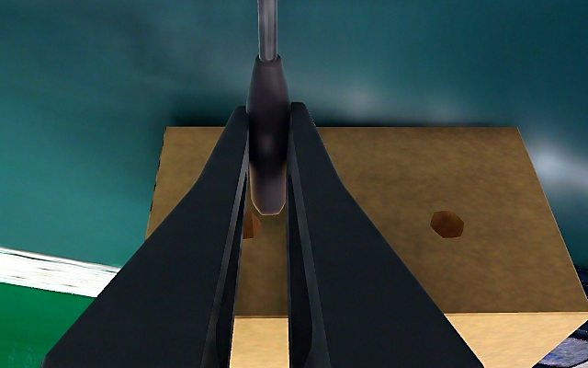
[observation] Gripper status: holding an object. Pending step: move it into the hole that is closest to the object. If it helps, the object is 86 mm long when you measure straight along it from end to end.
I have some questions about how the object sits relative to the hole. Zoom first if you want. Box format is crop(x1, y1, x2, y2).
crop(170, 120, 340, 290)
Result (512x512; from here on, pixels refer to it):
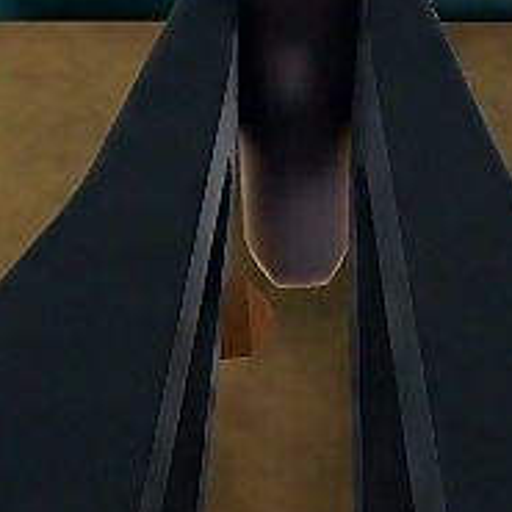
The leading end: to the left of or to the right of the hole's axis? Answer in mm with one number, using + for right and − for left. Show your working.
Leading end at (299, 257), hole at (221, 317)
Gap along the axis ≈ 11.0 mm
Pushed straight in, it lands at (300, 320)
Its miss has a component of 79.0 px right
Scale that way ≈ 9.85 px/mm
Offset = 79.0 / 9.85 = 8.0 mm
So: 8.0
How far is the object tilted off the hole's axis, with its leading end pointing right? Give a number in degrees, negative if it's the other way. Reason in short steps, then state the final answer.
Leading end at (299, 257)
30 mm back along its center line: (298, 42)
If it were straight, that would be at (294, 41)
The difference has a component of 3.1 px right
At about 12.37 px/mm, that's 3.1 / 12.37 = 0.3 mm
Its tail end leans asin(0.3 / 30) = 1° that way, so its leading end points left
So: -1
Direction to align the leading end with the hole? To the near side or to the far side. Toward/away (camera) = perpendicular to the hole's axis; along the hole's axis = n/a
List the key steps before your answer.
Leading end at (299, 257), hole at (221, 317)
Gap along the axis ≈ 11.0 mm
Pushed straight in, it lands at (300, 320)
Its miss has a component of 7.6 px to the near side
Scale that way ≈ 8.22 px/mm
Offset = 7.6 / 8.22 = 0.9 mm
So: Far side
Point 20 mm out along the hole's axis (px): (210, 197)
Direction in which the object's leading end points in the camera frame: [-0.03, 0.61, 0.79]
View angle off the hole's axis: 34 deg
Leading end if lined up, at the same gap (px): (215, 254)
